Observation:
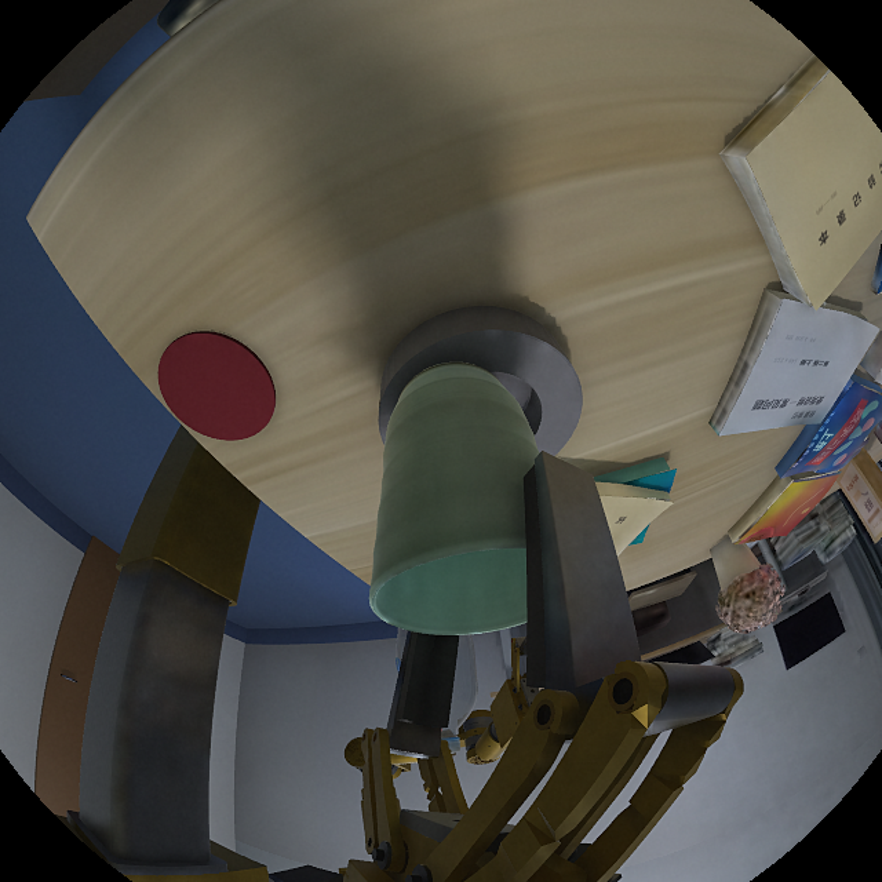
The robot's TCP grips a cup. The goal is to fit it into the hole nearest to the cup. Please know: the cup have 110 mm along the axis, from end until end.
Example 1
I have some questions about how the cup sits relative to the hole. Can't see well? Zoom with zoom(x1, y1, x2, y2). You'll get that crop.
zoom(130, 130, 660, 660)
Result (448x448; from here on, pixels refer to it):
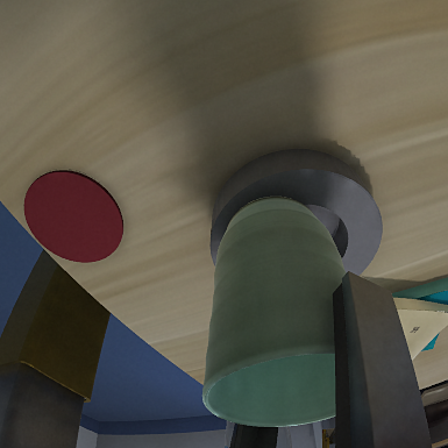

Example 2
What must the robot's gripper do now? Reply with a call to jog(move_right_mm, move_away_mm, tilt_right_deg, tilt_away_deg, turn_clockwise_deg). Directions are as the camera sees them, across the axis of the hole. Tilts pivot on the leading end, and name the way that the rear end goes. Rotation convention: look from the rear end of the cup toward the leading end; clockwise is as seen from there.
jog(16.1, 20.5, 0, 1, 0)

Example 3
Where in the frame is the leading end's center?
(272, 235)

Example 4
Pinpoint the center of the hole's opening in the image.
(299, 248)

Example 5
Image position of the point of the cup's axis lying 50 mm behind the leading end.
(280, 294)

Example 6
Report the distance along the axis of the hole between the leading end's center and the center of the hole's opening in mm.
5 mm

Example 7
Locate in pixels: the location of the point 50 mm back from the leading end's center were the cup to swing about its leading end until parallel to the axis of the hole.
(281, 295)

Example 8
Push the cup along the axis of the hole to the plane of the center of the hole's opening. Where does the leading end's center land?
(271, 230)
